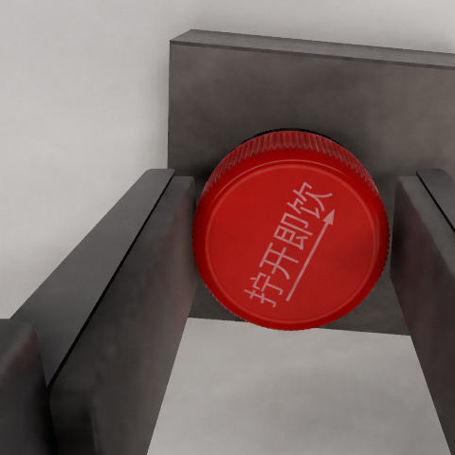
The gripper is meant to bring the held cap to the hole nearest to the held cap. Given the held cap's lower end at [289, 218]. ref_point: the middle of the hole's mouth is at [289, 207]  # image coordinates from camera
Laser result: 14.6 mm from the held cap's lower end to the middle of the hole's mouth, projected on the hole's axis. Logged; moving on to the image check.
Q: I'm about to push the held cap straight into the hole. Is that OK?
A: No. Swing the held cap's back end 4° farther from the camera, pivoting on its leading end. Move the held cap 4 mm farther from the camera. Then slide it straight in.
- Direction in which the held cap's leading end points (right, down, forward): [-0.01, -0.28, 0.96]
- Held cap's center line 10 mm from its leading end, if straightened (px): [289, 245]
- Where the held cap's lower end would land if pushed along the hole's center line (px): [290, 187]
